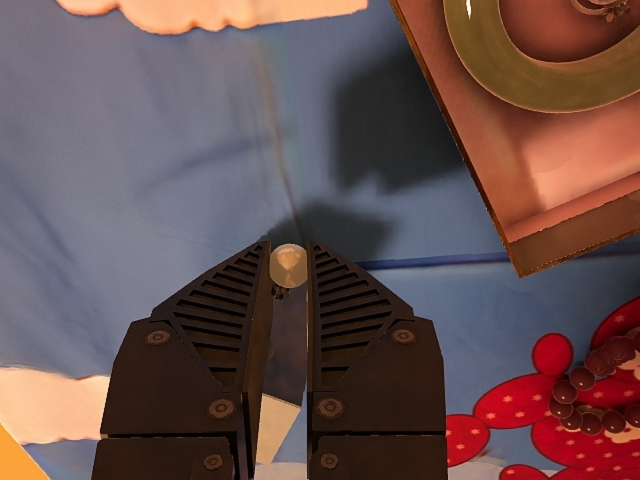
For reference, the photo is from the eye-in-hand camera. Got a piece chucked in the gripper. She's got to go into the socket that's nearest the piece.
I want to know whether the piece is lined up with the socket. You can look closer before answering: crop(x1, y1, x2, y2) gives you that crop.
crop(140, 190, 330, 380)
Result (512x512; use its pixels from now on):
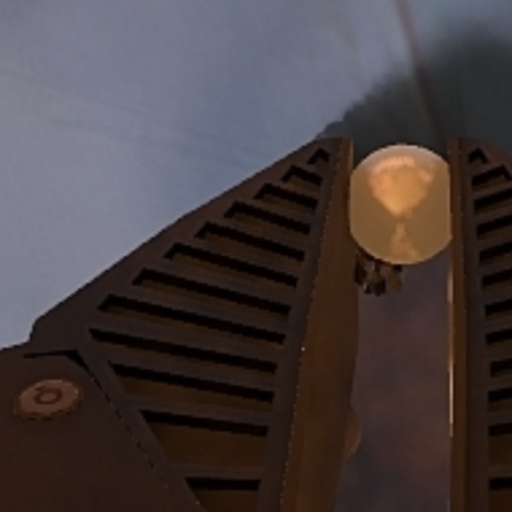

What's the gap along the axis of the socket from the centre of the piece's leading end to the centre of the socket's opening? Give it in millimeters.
19 mm

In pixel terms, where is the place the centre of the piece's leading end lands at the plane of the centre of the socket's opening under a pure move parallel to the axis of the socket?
(319, 401)

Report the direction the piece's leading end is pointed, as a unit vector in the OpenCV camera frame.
[-0.33, 0.74, 0.59]

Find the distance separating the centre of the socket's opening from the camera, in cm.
17.6 cm

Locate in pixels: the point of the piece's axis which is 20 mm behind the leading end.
(416, 172)

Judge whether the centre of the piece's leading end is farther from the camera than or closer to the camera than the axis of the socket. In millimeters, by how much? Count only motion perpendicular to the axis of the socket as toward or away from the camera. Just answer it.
Farther, 4 mm

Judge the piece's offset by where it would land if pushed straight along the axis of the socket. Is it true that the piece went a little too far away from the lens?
Yes

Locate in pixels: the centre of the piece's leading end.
(366, 292)

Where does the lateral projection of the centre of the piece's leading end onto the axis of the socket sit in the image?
(355, 311)

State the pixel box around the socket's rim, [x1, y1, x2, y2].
[253, 379, 361, 466]

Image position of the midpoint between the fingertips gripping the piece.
(401, 246)

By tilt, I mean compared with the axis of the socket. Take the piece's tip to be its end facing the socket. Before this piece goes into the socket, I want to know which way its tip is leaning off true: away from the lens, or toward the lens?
Away from the lens

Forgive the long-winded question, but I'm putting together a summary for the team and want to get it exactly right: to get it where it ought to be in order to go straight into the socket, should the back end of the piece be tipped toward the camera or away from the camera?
Away

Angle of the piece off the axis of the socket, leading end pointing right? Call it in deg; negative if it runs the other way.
1

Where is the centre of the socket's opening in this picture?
(307, 421)

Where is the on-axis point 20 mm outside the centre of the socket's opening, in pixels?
(356, 308)
